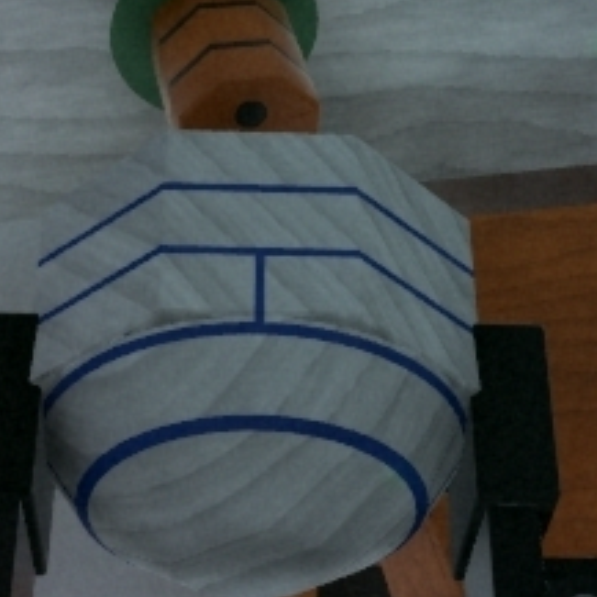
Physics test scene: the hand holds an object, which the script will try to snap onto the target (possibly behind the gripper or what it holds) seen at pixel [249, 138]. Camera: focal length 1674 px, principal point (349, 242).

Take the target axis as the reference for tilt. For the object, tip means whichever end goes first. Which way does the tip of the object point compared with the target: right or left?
Right
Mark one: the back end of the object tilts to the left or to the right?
left
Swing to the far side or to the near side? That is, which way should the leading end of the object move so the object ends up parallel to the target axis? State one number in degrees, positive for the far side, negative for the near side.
10
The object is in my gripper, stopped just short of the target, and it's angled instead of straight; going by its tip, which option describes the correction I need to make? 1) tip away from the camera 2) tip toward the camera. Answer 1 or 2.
1
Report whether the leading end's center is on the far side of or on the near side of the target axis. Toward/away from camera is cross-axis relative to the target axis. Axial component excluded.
Near side
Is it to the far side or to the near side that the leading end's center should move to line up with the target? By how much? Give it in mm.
Far side, 2.8 mm
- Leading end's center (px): (256, 265)
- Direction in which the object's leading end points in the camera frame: [-0.02, -0.79, 0.61]
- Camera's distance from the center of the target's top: 17.6 cm
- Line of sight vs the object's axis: 53°
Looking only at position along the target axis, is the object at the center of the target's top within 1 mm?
No
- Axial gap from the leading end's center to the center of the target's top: 22.5 mm
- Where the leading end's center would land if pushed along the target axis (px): (215, 125)
